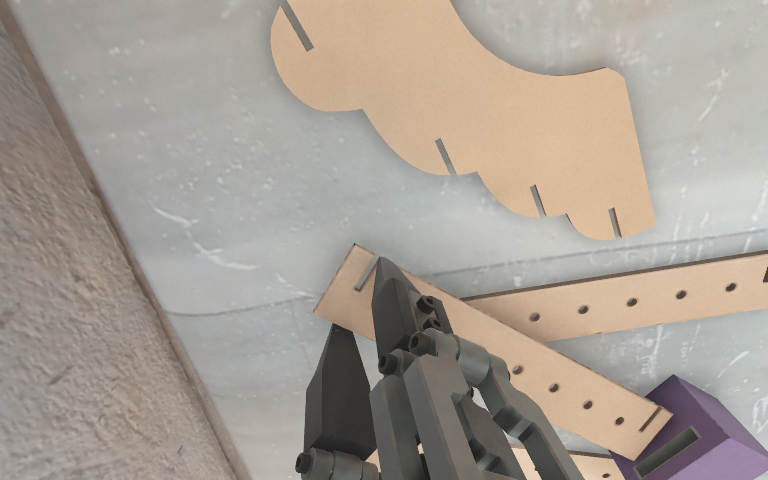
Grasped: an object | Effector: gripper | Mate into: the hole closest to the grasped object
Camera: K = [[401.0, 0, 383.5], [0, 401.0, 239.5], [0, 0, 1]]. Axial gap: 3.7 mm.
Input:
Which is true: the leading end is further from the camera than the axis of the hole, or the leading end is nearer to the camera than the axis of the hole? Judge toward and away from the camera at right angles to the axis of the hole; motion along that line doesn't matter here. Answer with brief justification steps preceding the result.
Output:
Leading end at (651, 435), hole at (665, 453)
Gap along the axis ≈ 3.7 mm
Pushed straight in, it lands at (655, 438)
Its miss has a component of 14.0 px further from the camera
Scale that way ≈ 2.0 px/mm
Offset = 14.0 / 2.0 = 7.0 mm
=> further

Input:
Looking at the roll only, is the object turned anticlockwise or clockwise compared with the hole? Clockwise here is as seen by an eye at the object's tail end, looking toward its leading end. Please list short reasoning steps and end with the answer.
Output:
Across its leading end, its midline runs from (631, 458) to (671, 412)
Matched to the hole, that would run from (627, 453) to (676, 417)
So it's rolled about 12° anticlockwise
=> anticlockwise

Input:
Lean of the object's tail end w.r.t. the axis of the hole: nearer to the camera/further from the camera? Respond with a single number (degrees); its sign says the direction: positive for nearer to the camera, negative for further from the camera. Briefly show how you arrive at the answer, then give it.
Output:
If it were straight, the object would be seen about 35° from end-on
It's seen about 35° from end-on
Its tail end leans 35 - 35 = 0°
=> 0

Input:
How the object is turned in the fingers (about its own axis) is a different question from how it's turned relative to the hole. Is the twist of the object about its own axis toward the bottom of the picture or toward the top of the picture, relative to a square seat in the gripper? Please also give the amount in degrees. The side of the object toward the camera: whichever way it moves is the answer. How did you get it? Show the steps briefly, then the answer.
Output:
Across its leading end, its midline runs from (631, 458) to (671, 412)
Square in the fingers, that would run from (627, 453) to (676, 417)
So it's rolled about 12° toward the top of the picture
=> 12° up

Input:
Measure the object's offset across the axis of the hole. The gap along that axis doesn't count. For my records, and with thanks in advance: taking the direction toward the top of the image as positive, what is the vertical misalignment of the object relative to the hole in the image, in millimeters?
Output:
+5.1 mm

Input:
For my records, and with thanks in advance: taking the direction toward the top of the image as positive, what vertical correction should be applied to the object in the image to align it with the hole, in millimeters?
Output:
-5.1 mm
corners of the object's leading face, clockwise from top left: (669, 410), (673, 414), (633, 461), (629, 456)
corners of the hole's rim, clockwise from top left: (634, 466), (689, 427), (699, 438), (642, 478)
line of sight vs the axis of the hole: 33°
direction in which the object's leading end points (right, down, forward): [0.84, 0.46, 0.28]
